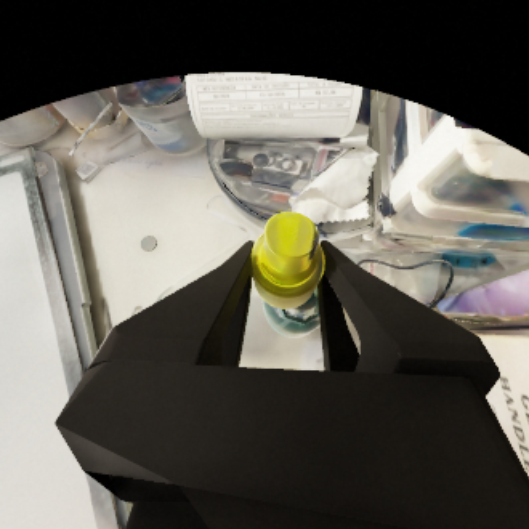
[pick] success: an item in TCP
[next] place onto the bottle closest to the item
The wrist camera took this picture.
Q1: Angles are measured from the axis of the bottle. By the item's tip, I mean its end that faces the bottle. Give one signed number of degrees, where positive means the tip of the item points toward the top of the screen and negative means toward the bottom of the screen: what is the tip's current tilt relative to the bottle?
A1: -6
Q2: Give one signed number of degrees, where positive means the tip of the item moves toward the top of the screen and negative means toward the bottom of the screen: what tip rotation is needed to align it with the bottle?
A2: 6
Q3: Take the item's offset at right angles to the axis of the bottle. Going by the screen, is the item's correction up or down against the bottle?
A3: The correction is down on the screen.
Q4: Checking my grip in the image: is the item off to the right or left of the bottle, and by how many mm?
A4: Left, 8 mm
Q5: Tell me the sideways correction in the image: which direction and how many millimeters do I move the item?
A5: Right, 8 mm
